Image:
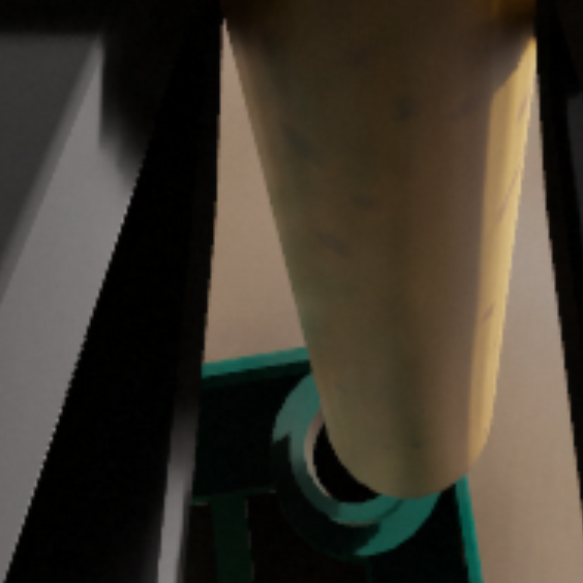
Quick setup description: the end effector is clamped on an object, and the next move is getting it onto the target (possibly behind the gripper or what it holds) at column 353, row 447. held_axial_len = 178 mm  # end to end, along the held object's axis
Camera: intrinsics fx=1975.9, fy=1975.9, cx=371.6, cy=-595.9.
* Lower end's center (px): x=407, y=403
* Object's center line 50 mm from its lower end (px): x=401, y=304
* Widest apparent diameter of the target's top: 144 px
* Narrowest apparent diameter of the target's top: 128 px
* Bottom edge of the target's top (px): x=353, y=521
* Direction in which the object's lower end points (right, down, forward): [0.03, 0.59, 0.80]
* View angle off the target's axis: 2 degrees
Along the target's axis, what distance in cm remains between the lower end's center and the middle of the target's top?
Hard to tell when looking along the axis: about 0.00 to 2.10 cm. A side view would help.
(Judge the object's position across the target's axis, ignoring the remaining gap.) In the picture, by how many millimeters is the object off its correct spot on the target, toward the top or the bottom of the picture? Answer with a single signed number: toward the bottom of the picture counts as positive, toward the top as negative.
-4.0 mm
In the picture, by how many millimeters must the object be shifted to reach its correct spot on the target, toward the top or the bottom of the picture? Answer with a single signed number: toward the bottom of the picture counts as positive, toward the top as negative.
+4.0 mm
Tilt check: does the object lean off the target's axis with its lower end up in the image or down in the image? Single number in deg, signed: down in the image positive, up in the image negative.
7
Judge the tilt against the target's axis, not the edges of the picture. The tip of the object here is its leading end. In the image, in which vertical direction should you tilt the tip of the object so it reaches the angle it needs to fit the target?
Up
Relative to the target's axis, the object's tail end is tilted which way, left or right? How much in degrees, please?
0 degrees
